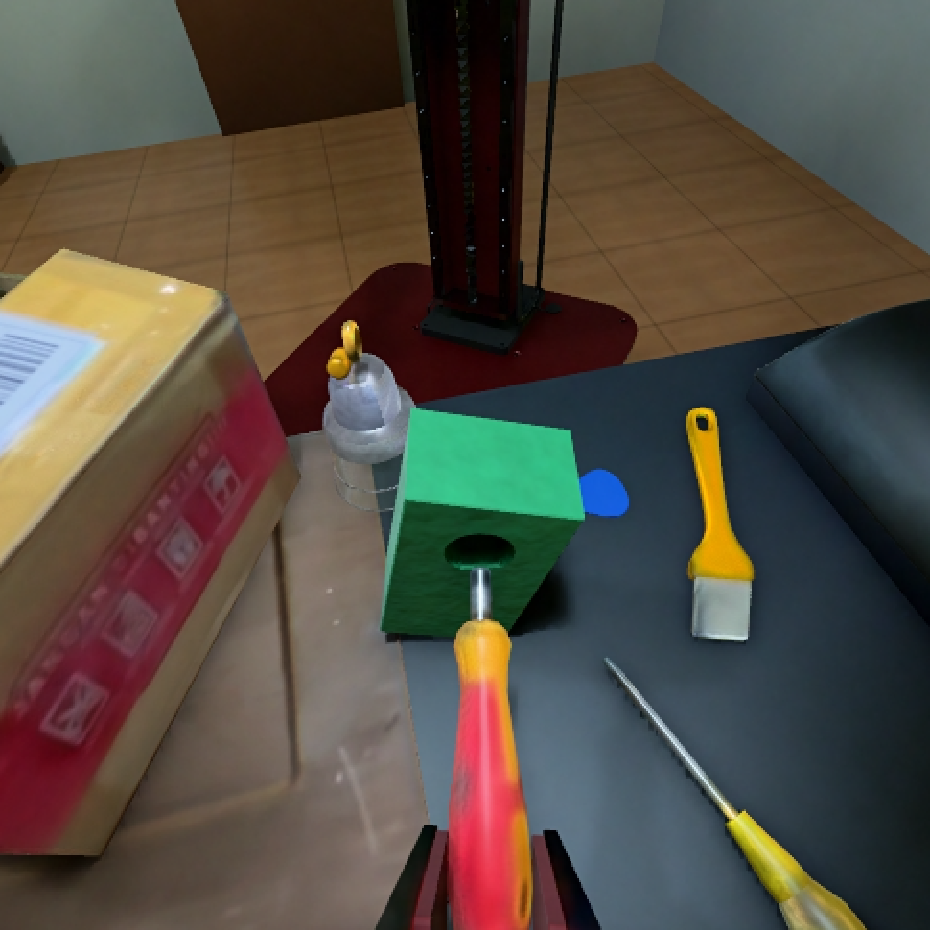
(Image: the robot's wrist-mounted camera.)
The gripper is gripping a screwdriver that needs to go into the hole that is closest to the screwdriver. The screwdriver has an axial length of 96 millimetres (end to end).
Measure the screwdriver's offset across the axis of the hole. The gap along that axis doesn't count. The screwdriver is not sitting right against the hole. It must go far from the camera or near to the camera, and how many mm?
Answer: Far from the camera, by 2 mm.

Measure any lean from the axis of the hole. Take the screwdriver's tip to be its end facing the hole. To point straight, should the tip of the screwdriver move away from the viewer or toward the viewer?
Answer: away

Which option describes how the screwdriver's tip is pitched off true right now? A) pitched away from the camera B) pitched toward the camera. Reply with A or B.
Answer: B
